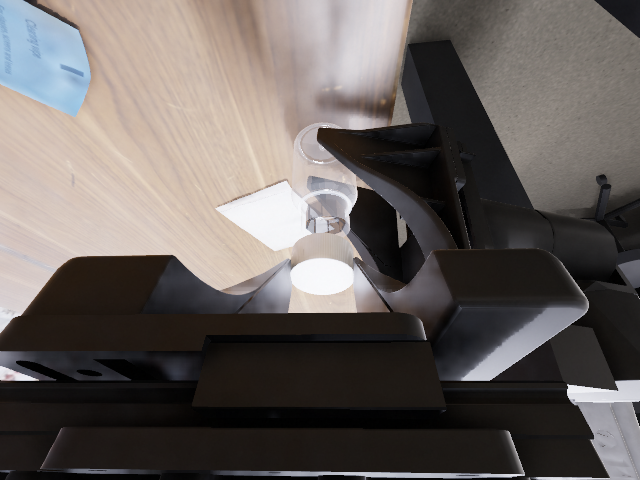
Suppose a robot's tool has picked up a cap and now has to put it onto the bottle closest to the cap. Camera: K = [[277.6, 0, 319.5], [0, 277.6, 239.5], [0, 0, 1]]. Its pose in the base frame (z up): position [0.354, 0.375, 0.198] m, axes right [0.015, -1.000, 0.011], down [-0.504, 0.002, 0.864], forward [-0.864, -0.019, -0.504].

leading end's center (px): (322, 253)
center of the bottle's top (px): (325, 226)
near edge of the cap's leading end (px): (321, 232)
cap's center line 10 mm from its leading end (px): (322, 266)
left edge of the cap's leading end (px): (291, 253)
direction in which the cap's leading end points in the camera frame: [0.01, -0.75, 0.66]
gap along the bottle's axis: 21.2 mm
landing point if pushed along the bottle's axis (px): (321, 223)
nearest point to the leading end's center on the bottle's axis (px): (325, 255)

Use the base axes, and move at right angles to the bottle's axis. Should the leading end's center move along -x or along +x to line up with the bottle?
-x

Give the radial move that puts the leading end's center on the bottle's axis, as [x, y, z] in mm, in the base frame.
[-2.8, -2.2, 0.0]

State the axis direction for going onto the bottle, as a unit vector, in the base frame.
[0.00, 0.00, -1.00]

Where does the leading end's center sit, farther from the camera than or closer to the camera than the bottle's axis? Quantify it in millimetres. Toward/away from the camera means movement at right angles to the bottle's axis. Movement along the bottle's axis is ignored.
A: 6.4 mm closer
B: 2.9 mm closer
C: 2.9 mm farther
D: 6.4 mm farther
B

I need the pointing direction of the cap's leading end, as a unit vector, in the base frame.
[-0.19, -0.02, -0.98]

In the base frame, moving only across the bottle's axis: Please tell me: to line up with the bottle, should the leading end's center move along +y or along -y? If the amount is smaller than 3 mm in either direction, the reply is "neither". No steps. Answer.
neither

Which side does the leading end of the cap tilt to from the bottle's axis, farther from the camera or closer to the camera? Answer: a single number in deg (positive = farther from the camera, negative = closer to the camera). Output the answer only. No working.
+11

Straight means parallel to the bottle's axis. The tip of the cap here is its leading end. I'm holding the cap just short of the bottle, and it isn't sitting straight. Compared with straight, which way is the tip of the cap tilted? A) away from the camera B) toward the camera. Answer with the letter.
A
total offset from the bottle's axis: 3.6 mm
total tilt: 11 degrees
